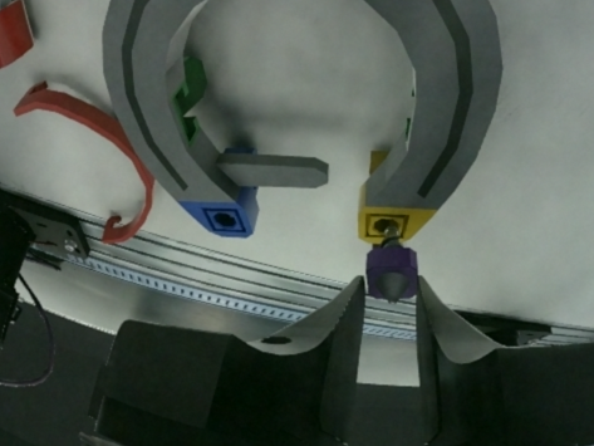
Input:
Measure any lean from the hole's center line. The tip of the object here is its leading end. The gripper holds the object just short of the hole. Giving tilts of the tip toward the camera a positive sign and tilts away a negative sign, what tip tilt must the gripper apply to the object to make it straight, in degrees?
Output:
+14°

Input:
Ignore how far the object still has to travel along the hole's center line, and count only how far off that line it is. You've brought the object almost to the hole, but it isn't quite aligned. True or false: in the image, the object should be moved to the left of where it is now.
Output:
True

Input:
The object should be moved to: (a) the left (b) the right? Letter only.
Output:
a

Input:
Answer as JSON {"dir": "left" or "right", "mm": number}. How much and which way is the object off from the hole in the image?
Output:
{"dir": "right", "mm": 2.7}
